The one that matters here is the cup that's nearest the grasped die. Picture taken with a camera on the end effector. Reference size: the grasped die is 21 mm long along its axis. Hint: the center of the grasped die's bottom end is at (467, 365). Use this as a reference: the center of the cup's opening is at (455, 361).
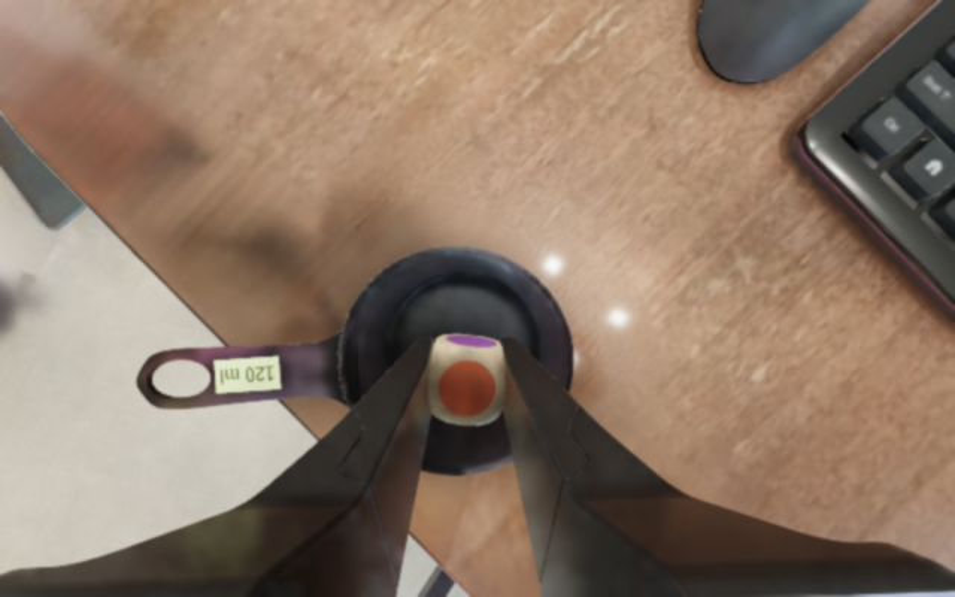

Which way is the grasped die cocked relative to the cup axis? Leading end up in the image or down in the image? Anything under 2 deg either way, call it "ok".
Up
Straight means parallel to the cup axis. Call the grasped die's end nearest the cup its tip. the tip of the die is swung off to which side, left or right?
left
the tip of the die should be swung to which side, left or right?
right
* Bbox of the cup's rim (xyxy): [343, 250, 569, 471]
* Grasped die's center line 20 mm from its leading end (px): (467, 386)
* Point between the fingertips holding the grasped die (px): (461, 351)
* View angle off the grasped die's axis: 16 deg
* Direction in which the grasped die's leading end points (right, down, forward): [-0.03, -0.07, 1.00]
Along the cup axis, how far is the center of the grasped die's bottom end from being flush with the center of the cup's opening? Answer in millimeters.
Can't tell exactly when looking along the axis: roughly 4 to 17 mm. A side view would help.
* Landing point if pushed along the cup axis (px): (468, 361)
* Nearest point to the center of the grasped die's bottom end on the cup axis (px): (452, 365)
